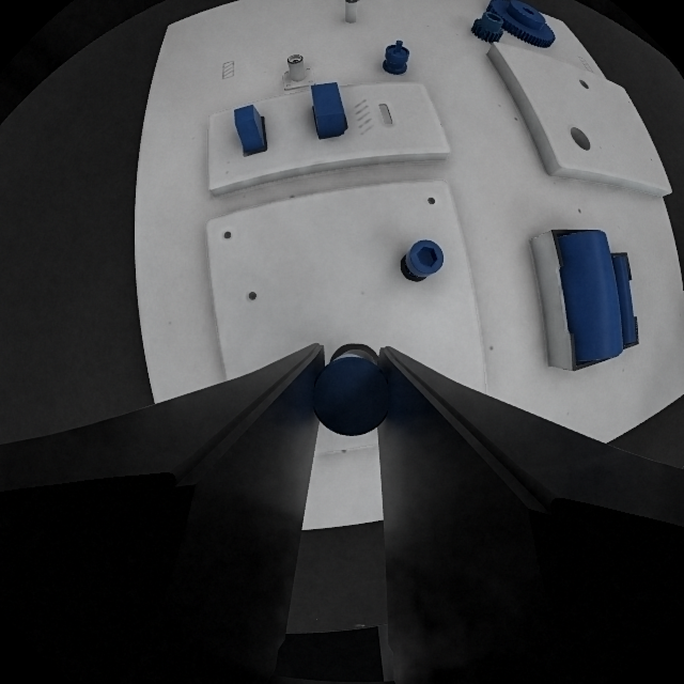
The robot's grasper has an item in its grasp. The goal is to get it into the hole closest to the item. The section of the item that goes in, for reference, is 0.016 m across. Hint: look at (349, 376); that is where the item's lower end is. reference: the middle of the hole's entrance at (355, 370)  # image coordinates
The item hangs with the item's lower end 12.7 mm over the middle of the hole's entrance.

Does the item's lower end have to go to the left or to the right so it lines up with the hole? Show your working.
Leading end at (349, 376), hole at (355, 370)
Gap along the axis ≈ 12.7 mm
Pushed straight in, it lands at (348, 371)
Its miss has a component of 6.9 px to the left
Scale that way ≈ 2.47 px/mm
Offset = 6.9 / 2.47 = 2.8 mm
Answer: right
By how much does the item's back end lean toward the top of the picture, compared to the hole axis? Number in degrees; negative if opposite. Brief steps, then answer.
Leading end at (349, 376)
30 mm back along its center line: (350, 386)
If it were straight, that would be at (351, 394)
The difference has a component of 7.8 px toward the top of the picture
At about 3.71 px/mm, that's 7.8 / 3.71 = 2.1 mm
Its back end leans asin(2.1 / 30) = 4° that way, so its leading end points toward the bottom of the picture
Answer: 4
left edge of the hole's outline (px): (334, 370)
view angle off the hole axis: 8 deg
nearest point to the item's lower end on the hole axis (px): (357, 375)
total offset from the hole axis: 2.8 mm
